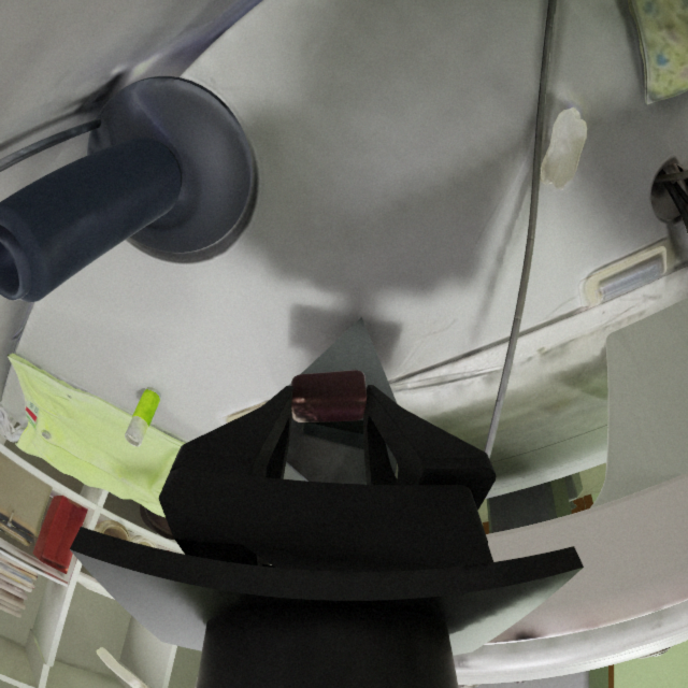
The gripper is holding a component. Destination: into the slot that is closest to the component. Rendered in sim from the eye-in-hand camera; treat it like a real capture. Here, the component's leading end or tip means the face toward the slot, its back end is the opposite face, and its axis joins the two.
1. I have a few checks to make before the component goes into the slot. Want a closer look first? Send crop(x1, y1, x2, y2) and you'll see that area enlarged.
crop(240, 330, 390, 480)
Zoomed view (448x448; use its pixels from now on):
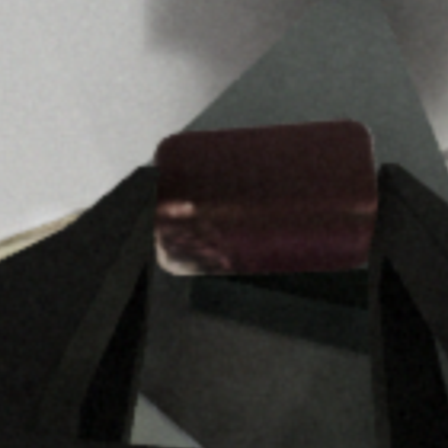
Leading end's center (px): (262, 236)
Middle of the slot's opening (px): (292, 294)
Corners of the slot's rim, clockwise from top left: (202, 231), (399, 276), (387, 359), (179, 311)
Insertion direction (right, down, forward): [-0.15, 0.70, 0.70]
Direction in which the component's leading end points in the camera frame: [0.03, 0.60, 0.80]
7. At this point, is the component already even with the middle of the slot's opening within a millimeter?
No
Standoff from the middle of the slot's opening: 13 mm
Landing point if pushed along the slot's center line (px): (253, 279)
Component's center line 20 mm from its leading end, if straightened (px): (279, 157)
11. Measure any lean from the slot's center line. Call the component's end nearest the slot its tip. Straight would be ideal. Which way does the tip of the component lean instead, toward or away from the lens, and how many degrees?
Away from the lens, 10°
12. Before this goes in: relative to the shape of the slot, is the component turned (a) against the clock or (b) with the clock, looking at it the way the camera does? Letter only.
a
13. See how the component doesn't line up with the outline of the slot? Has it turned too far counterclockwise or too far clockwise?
counterclockwise
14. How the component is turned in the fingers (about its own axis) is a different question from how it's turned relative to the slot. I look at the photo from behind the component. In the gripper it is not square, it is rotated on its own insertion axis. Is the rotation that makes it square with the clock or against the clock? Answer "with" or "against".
with
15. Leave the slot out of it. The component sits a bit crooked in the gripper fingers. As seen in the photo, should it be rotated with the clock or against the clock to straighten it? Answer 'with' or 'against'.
with
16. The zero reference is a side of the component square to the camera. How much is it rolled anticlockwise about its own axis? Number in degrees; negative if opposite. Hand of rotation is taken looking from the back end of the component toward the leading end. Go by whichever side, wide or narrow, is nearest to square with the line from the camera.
-6
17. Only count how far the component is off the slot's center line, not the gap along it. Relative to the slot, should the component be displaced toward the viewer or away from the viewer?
Toward the viewer
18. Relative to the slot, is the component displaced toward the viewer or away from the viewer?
Away from the viewer
